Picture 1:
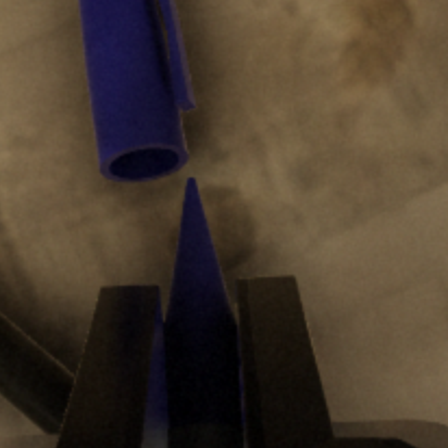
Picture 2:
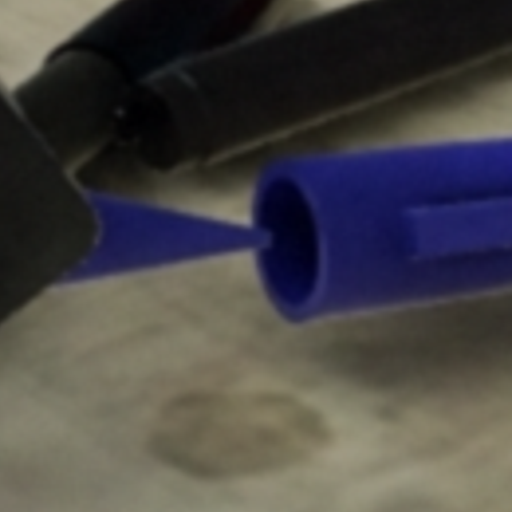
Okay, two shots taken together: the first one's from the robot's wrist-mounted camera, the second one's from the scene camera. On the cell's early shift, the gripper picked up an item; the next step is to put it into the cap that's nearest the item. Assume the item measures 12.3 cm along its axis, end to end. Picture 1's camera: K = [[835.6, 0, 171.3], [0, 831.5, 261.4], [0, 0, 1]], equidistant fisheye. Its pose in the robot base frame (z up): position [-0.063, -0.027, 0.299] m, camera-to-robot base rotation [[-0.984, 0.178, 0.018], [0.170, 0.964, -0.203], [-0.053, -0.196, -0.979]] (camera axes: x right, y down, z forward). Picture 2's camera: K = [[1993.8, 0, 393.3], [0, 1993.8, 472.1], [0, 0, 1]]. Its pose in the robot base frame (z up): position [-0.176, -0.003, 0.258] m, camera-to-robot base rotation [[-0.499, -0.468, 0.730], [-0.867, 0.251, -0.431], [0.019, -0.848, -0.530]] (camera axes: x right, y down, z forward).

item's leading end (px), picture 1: (191, 178)
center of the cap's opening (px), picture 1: (144, 164)
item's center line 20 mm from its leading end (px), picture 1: (199, 330)
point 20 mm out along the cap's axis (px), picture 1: (169, 309)
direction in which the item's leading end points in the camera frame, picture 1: [-0.04, -0.93, 0.37]
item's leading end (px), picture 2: (270, 238)
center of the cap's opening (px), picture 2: (288, 242)
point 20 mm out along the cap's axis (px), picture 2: (24, 275)
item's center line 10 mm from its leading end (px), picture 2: (129, 237)
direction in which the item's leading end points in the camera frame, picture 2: [0.90, -0.04, 0.43]
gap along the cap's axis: 5 mm
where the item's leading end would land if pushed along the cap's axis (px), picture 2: (328, 231)
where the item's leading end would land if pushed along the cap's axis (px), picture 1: (185, 146)

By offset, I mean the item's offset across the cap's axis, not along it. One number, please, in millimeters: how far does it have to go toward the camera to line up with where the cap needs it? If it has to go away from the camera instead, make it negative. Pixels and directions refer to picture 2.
-6 mm

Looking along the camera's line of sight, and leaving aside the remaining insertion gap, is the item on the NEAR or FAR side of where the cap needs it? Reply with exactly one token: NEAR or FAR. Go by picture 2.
NEAR

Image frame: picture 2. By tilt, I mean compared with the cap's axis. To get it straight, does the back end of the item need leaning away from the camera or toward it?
Toward the camera

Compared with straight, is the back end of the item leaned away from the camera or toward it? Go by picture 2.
Away from the camera

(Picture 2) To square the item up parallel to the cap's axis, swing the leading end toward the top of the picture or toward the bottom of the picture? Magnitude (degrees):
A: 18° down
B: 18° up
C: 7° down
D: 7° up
D

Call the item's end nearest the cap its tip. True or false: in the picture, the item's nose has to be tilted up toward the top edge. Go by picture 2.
True

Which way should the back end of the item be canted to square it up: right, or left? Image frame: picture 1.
It should be canted right.

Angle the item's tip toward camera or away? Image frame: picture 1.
toward

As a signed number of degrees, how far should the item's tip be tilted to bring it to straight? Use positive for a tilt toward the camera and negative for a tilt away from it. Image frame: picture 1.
+5°
